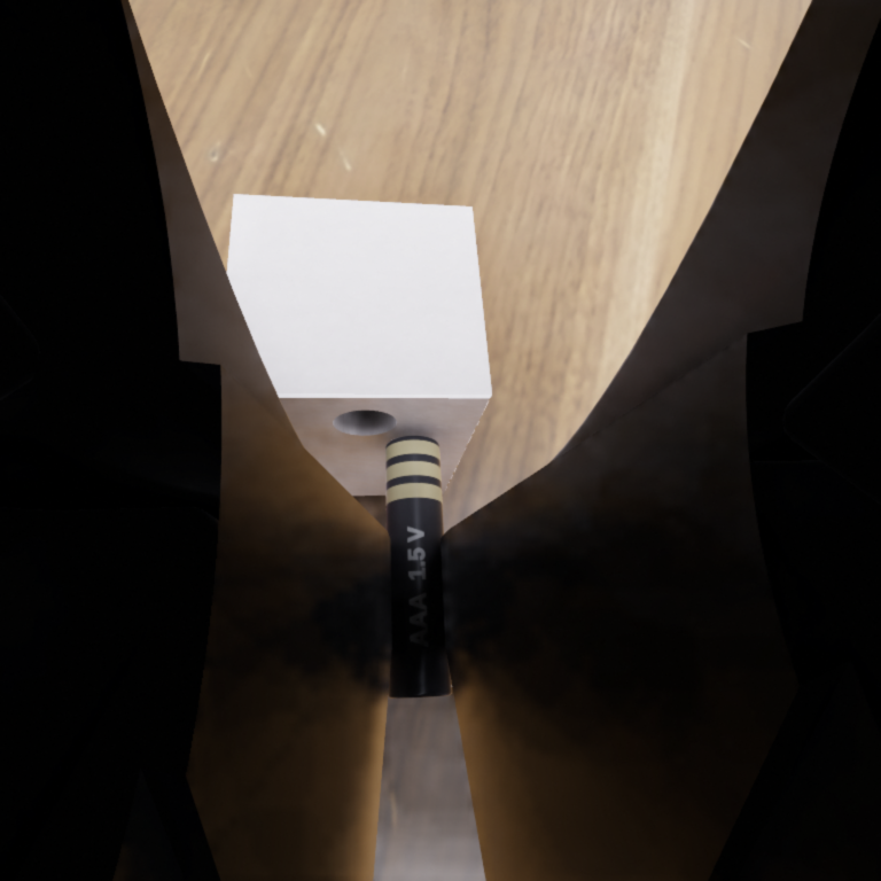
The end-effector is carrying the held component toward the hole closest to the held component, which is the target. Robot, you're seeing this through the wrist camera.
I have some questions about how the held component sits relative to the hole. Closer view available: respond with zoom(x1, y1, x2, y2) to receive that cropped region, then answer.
zoom(260, 400, 540, 680)
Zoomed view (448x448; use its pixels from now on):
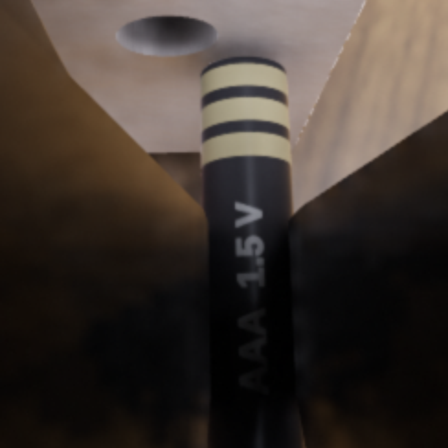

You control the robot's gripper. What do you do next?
Shift the held component 8.6 mm left and 6.3 mm towards the camera. Then slide it straight in.

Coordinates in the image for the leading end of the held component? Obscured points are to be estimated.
[243, 64]

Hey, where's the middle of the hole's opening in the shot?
[167, 36]

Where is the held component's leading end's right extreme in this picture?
[286, 63]

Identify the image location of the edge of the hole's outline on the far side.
[170, 56]

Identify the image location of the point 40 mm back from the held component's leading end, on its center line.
[254, 426]

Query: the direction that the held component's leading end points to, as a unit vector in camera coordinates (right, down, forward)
[-0.05, -0.92, 0.39]

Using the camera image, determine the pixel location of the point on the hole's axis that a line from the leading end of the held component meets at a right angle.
[167, 46]

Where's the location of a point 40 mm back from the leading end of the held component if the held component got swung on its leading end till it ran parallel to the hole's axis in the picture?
[260, 426]

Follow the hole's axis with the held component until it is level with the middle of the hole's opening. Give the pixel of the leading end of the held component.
[242, 55]
